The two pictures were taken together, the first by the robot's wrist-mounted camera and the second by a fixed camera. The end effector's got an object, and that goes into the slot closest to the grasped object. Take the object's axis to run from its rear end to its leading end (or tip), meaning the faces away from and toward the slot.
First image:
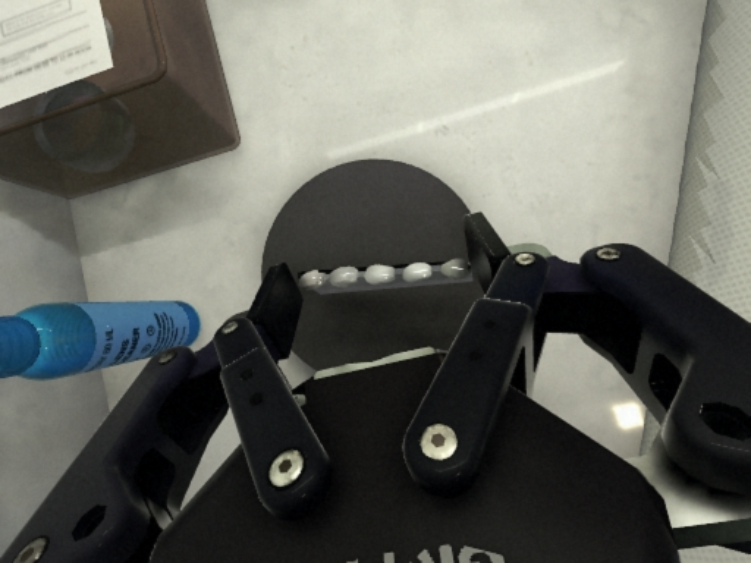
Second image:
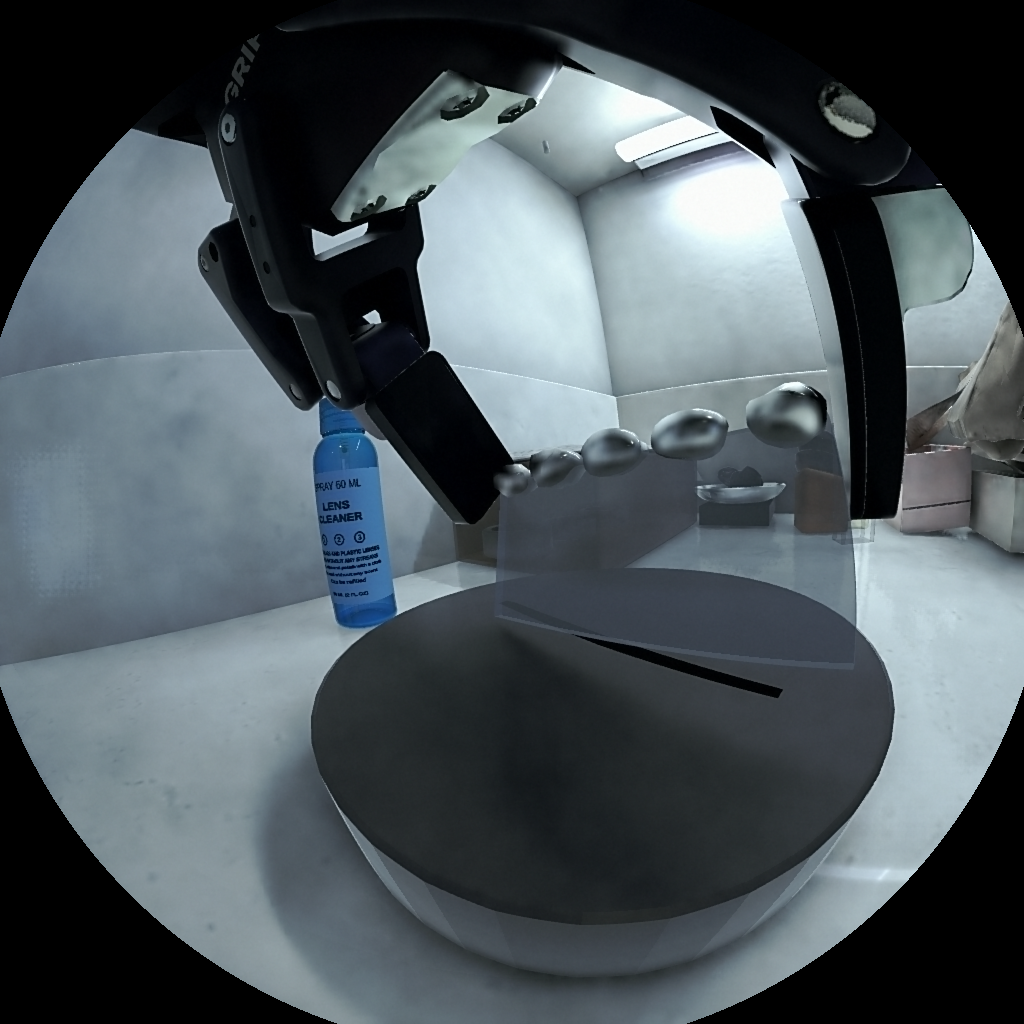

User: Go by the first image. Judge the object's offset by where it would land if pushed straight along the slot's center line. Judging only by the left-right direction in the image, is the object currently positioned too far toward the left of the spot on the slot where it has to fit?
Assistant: No

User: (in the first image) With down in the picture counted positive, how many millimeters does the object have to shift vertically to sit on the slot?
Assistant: -8.2 mm

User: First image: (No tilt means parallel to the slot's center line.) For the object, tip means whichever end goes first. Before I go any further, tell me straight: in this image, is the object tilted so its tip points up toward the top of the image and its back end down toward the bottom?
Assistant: No

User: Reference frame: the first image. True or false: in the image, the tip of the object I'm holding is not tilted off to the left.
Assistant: True

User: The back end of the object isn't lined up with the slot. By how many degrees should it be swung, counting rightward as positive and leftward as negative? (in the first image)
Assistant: +8°

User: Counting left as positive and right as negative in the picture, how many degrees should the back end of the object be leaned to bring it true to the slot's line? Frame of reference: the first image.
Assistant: -8°
